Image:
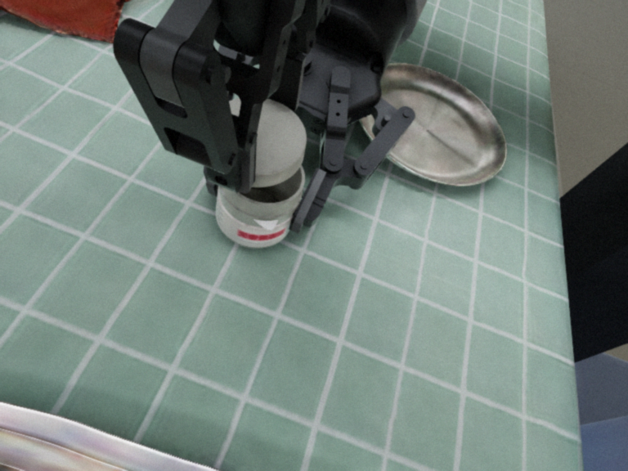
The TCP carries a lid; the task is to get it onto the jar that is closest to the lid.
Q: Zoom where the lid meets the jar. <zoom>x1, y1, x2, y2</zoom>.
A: <zoom>170, 70, 370, 270</zoom>
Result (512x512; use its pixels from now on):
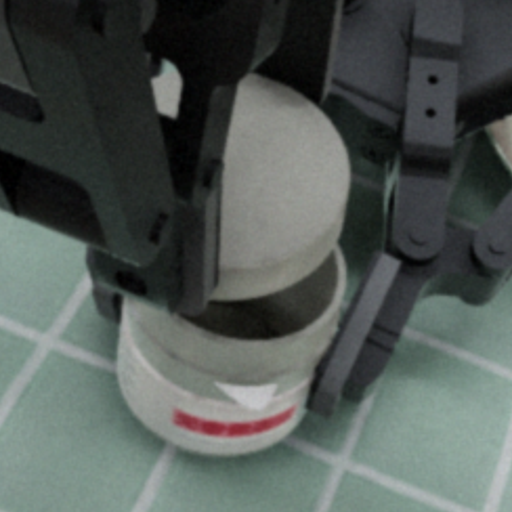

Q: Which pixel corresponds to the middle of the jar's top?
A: (242, 260)

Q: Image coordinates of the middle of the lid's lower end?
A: (220, 198)

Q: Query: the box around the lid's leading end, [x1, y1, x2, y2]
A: [91, 105, 343, 301]

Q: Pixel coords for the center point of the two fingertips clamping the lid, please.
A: (222, 173)

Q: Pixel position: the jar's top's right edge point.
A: (346, 285)

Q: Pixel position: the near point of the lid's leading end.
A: (197, 299)

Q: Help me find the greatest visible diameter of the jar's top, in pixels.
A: 217 px

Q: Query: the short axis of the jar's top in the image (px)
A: 162 px

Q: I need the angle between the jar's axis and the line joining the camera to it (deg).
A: 41°

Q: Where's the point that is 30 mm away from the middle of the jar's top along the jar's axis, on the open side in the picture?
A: (267, 160)

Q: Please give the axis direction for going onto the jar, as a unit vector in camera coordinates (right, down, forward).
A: [-0.25, 0.52, 0.82]

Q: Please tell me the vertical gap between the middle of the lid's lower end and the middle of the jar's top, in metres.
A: 0.0085 m

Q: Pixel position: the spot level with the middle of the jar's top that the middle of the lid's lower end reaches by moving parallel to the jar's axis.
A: (214, 224)

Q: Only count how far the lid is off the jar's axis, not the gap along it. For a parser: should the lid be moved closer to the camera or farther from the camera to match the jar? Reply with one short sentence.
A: It should be moved closer to the camera.

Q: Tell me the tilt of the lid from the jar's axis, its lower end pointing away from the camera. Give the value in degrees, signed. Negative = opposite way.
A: 4

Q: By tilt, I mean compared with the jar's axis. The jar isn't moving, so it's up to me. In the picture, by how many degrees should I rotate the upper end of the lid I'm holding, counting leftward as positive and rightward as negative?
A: -6°

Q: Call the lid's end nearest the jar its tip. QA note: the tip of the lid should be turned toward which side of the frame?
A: Left

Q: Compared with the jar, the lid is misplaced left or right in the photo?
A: Left

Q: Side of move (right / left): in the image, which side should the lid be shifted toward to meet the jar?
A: Right

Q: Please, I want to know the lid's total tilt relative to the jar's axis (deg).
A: 7°
